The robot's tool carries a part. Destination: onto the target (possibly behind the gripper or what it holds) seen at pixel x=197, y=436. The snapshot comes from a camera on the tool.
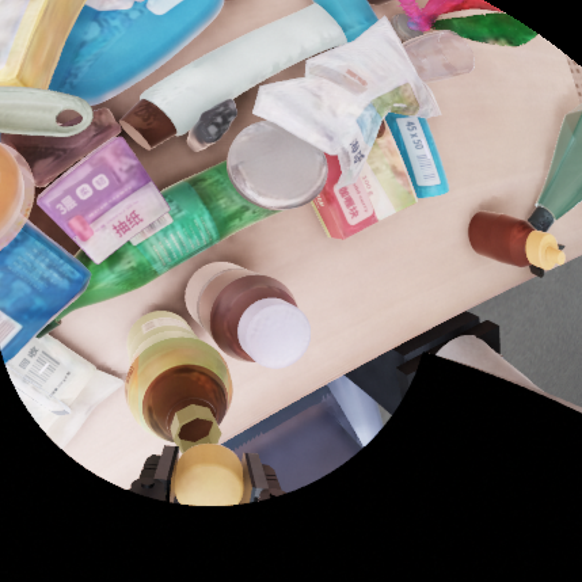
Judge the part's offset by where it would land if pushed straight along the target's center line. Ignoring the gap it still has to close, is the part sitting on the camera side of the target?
No
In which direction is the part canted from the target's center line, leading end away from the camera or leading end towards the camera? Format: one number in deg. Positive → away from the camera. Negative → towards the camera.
4.2
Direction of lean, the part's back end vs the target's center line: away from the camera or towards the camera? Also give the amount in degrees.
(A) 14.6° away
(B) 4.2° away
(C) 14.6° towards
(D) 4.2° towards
D
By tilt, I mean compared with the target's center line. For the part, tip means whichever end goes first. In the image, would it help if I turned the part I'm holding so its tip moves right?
No
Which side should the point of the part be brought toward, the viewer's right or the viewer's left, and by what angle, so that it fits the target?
The viewer's left, 12.5°
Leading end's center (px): [209, 470]
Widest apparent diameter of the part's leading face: 66 px
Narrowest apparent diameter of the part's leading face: 53 px
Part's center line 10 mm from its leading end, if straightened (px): [214, 483]
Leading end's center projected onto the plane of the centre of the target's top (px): [197, 439]
